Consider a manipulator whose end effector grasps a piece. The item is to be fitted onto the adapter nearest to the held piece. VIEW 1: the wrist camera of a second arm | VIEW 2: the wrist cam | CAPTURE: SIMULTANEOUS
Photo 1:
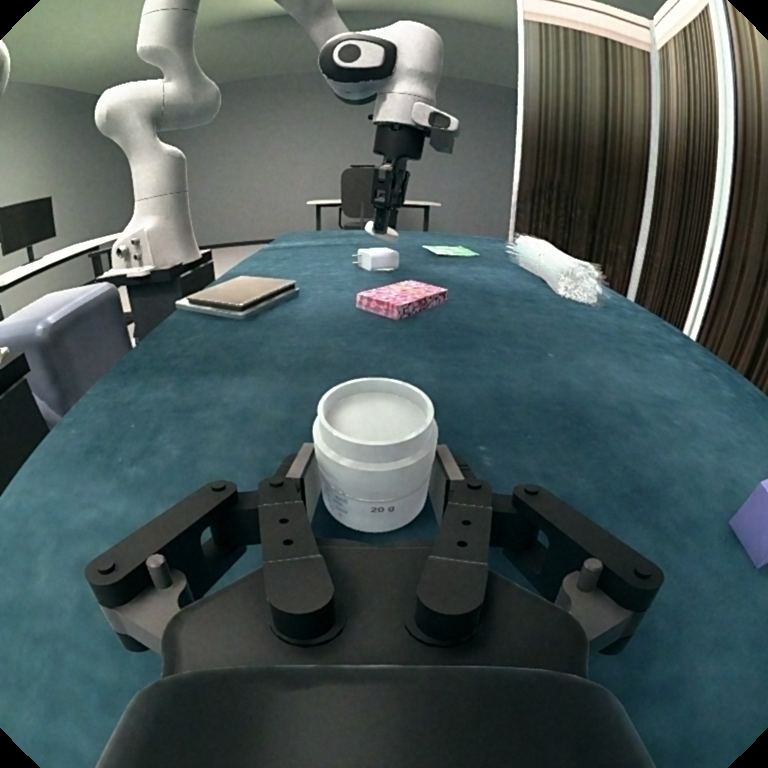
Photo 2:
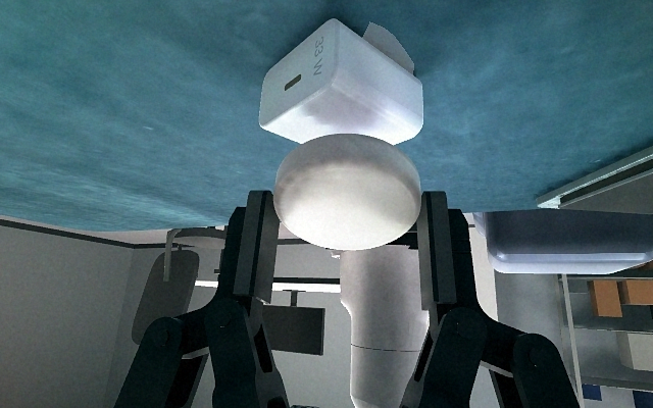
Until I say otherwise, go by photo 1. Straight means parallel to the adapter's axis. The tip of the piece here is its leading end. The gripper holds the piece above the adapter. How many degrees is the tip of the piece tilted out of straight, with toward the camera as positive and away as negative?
-7°

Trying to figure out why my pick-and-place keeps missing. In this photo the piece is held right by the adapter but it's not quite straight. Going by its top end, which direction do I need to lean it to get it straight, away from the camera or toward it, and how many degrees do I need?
Away from the camera, 7°

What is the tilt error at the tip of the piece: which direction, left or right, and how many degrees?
Left, 23°

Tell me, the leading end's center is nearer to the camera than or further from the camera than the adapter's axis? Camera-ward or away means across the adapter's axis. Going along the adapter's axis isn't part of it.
nearer

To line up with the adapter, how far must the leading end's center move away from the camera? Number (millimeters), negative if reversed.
5.4

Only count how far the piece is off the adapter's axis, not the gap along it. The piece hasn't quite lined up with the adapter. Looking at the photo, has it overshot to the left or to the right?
It has overshot to the right.

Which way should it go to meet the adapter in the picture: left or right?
Left
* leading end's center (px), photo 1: [380, 235]
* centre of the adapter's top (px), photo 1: [378, 250]
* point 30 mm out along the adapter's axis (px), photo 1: [378, 232]
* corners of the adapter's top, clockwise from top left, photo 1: [358, 249], [385, 247], [398, 251], [370, 253]
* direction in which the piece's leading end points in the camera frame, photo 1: [-0.41, 0.72, 0.57]
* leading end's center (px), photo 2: [346, 188]
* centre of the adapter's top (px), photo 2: [339, 133]
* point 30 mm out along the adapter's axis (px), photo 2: [336, 200]
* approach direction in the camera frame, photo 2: [0.05, -0.96, 0.27]
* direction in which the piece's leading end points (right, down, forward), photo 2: [0.07, -0.77, 0.63]
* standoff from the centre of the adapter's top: 26.4 mm
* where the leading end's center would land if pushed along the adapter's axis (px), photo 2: [348, 127]
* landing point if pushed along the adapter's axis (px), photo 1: [380, 250]

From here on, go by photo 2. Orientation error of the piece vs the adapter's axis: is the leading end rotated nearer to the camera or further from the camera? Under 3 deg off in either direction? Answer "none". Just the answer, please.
further

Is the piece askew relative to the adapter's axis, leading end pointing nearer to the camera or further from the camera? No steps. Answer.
further
